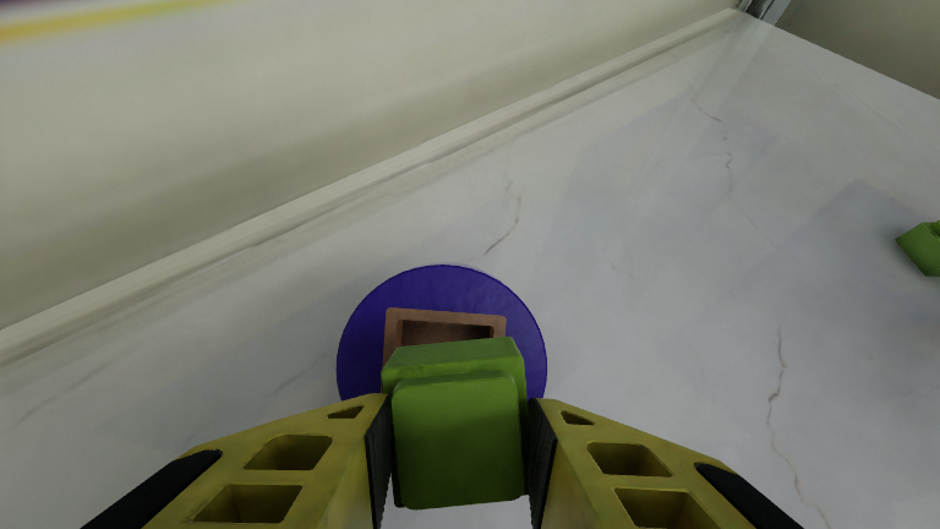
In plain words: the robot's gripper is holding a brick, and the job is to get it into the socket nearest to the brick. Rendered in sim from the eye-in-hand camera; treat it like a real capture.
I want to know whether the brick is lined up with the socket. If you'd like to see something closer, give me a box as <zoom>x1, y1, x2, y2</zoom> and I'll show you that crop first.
<zoom>350, 240, 610, 500</zoom>
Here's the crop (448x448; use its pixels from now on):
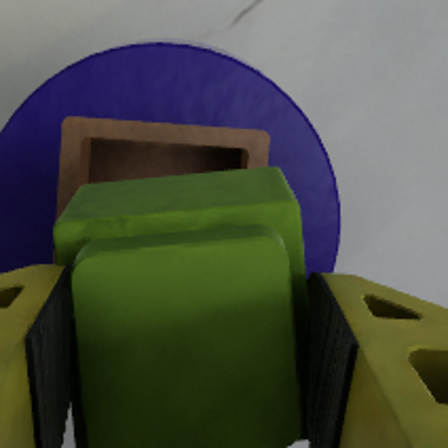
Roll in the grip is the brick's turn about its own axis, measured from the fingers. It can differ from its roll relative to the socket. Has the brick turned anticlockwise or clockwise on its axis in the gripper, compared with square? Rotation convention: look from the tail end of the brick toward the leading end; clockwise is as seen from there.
Anticlockwise
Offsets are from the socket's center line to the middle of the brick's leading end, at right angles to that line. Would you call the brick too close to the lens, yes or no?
Yes
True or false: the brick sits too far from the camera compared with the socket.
False
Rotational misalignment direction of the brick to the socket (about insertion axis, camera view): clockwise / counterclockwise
counterclockwise
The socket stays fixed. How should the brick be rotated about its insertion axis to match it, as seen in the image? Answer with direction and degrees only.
clockwise 9.7 degrees
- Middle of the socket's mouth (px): (159, 225)
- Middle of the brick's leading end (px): (188, 274)
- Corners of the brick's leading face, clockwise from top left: (77, 184), (281, 164), (298, 362), (98, 382)
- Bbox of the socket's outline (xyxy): [70, 136, 249, 312]
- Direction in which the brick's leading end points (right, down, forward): [-0.02, -0.05, 1.00]
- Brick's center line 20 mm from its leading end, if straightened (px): (188, 337)
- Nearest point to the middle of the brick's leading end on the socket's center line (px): (151, 285)
